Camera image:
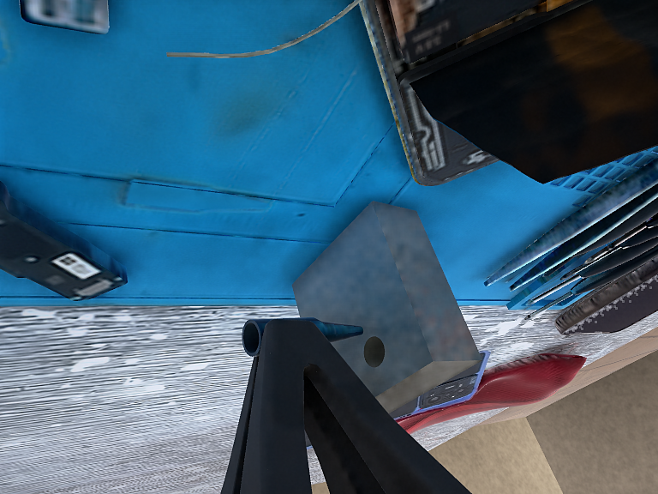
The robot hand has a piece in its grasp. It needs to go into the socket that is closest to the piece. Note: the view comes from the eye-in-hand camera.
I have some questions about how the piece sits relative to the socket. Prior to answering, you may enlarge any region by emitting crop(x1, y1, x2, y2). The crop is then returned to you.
crop(300, 250, 410, 360)
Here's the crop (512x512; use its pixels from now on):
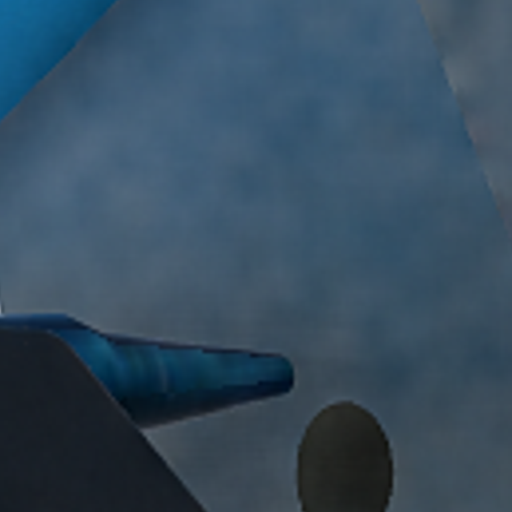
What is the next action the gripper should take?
Swing the piece's back end 3.6° toward the top of the picture and 2.3° to the far side, pivoting on its leading end. Shift the piece 0.65 cm toward the bottom of the picture and 0.44 cm to the near side. Then push it straight in.
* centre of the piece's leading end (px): (284, 375)
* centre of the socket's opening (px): (343, 473)
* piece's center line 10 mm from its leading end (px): (172, 381)
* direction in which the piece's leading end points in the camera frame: [0.77, 0.06, 0.63]
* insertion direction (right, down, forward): [0.80, 0.12, 0.59]
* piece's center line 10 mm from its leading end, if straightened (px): (168, 372)
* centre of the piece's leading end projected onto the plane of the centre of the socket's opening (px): (299, 375)
